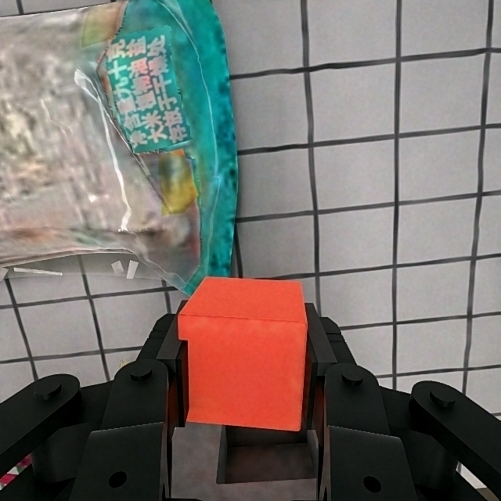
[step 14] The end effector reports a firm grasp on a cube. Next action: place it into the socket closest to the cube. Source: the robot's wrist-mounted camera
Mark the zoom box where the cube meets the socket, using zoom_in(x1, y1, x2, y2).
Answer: zoom_in(90, 221, 370, 501)
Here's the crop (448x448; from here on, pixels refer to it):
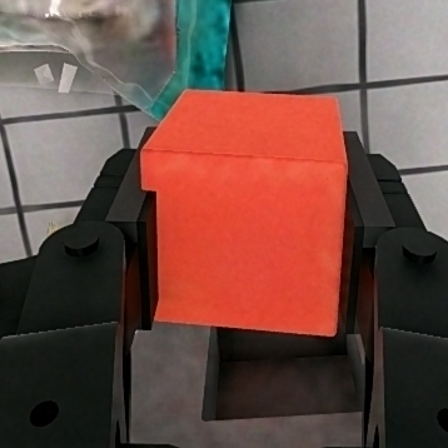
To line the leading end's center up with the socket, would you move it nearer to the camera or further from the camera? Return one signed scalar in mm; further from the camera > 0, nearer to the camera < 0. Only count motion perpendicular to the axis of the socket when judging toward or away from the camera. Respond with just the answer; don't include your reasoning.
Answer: 10.3
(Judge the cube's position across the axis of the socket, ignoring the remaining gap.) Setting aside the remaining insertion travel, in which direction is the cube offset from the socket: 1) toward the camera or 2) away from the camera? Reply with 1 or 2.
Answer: 1
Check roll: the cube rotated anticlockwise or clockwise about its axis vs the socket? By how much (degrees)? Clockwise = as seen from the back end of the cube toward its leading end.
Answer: 6 deg clockwise
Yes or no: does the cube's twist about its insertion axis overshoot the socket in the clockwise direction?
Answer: Yes
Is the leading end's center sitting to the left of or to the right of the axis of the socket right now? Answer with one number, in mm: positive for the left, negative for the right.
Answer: 6.5
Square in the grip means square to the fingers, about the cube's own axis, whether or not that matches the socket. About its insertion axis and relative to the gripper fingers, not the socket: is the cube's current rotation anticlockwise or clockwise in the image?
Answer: clockwise
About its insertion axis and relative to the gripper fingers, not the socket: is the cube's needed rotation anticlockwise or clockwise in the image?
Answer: anticlockwise
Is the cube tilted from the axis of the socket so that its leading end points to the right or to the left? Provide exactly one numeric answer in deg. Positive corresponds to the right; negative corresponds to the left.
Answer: -5
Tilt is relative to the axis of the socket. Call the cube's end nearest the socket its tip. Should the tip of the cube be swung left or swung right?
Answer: It should be swung right.
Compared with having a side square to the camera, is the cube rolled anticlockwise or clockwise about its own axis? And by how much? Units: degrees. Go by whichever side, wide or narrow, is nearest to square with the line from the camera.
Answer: 5 deg clockwise
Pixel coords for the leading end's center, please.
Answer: [248, 270]
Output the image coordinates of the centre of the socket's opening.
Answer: [282, 349]
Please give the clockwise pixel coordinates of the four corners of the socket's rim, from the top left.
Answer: [213, 302], [345, 293], [374, 411], [200, 421]
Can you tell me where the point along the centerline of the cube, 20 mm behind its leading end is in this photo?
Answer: [250, 186]
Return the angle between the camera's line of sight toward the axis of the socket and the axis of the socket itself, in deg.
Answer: 46
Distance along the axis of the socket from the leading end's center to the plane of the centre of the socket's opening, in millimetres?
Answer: 31.1 mm
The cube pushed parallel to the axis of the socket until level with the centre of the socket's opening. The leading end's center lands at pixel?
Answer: [258, 387]
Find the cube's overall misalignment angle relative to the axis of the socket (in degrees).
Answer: 5
